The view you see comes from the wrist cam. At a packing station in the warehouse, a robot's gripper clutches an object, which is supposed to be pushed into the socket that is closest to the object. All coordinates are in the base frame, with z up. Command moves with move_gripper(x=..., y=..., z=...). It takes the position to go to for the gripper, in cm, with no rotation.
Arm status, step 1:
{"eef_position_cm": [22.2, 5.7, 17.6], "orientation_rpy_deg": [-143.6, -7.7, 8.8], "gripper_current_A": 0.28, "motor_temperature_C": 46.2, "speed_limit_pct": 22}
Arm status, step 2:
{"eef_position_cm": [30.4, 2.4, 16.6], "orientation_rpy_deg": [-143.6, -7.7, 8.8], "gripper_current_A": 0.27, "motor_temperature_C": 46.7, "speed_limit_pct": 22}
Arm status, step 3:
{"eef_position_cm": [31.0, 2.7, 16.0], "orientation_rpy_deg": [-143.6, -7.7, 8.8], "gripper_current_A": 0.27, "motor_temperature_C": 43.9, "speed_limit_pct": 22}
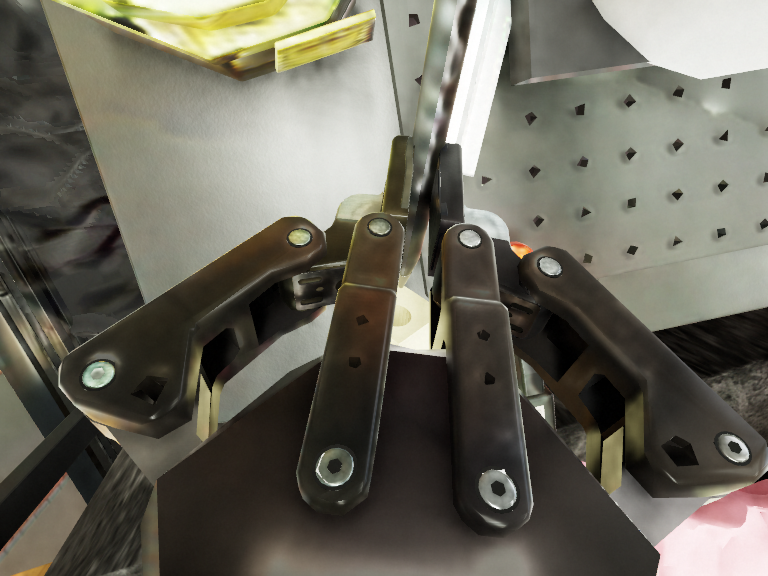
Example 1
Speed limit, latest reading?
22%

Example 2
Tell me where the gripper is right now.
[31.0, 2.7, 16.0]
